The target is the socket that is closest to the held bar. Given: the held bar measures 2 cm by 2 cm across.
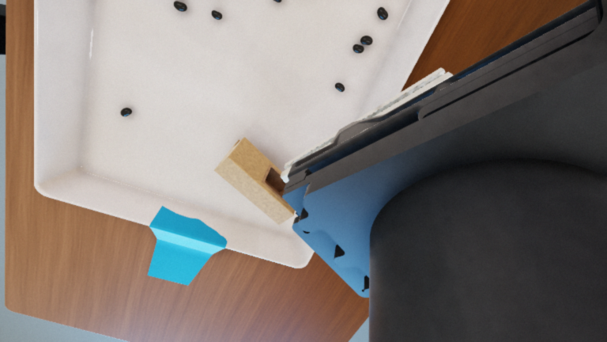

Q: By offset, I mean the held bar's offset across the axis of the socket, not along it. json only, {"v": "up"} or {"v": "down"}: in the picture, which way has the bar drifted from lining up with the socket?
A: {"v": "down"}
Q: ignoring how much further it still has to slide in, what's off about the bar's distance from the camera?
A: it's too close
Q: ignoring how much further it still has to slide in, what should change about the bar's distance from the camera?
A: make it farther
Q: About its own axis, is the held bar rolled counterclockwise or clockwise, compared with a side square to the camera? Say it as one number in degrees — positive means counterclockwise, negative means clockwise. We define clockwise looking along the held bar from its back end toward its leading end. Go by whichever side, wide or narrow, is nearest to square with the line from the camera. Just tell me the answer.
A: 23
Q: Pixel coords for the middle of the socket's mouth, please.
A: x=278, y=183
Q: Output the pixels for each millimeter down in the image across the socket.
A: 1.2
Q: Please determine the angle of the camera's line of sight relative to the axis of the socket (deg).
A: 59°
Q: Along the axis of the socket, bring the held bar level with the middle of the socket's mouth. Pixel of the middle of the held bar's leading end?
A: x=278, y=187
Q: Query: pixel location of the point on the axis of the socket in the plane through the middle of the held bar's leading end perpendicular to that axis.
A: x=290, y=174
